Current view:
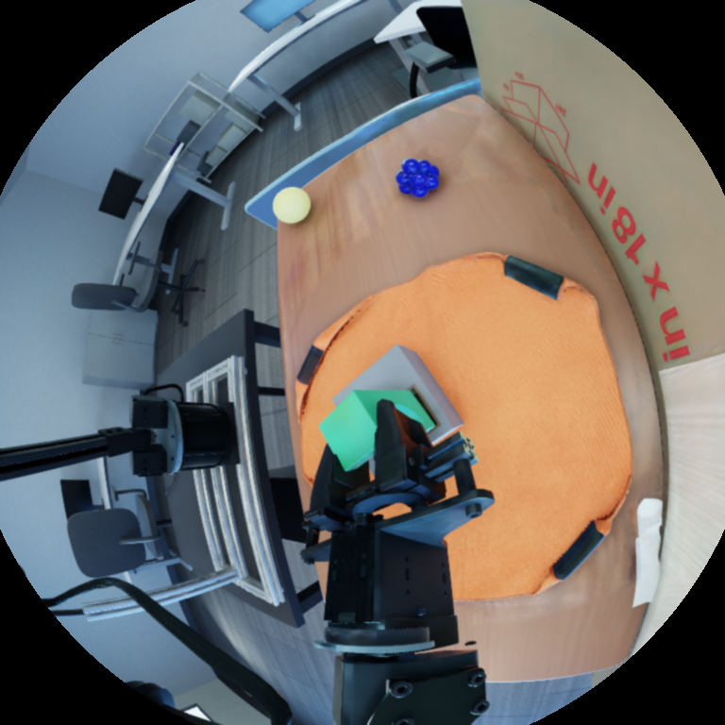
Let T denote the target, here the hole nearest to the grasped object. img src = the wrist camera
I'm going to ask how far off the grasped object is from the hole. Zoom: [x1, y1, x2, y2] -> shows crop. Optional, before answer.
[330, 350, 460, 480]
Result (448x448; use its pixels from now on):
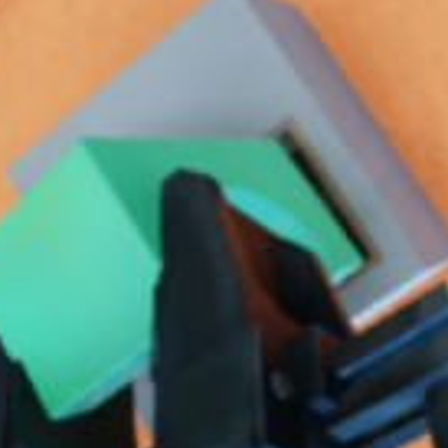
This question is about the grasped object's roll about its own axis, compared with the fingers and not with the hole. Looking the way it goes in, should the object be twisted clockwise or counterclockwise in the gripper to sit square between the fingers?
It should be twisted clockwise in the gripper.
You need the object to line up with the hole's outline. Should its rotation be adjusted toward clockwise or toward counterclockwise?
It should be adjusted toward clockwise.
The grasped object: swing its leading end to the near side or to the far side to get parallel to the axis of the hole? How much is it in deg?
Far side, 5°
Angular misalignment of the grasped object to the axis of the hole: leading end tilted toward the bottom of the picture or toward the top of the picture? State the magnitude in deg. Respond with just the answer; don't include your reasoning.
Up, 1°
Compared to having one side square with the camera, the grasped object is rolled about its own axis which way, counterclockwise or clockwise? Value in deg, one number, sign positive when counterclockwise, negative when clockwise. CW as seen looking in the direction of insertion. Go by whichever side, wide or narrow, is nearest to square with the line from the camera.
26
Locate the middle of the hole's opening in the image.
[267, 236]
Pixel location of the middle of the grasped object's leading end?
[263, 247]
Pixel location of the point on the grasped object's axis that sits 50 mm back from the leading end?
[105, 277]
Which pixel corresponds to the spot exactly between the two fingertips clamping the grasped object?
[147, 256]
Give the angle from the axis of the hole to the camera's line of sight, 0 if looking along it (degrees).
22°
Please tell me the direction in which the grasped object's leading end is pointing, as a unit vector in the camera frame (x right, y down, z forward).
[0.59, 0.09, 0.80]
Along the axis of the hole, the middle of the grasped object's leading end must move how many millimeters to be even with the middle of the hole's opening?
3.9 mm
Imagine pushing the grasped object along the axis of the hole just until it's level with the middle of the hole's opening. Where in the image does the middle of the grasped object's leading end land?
[270, 245]
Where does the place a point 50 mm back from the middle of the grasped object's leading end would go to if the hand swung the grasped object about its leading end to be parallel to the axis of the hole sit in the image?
[129, 269]
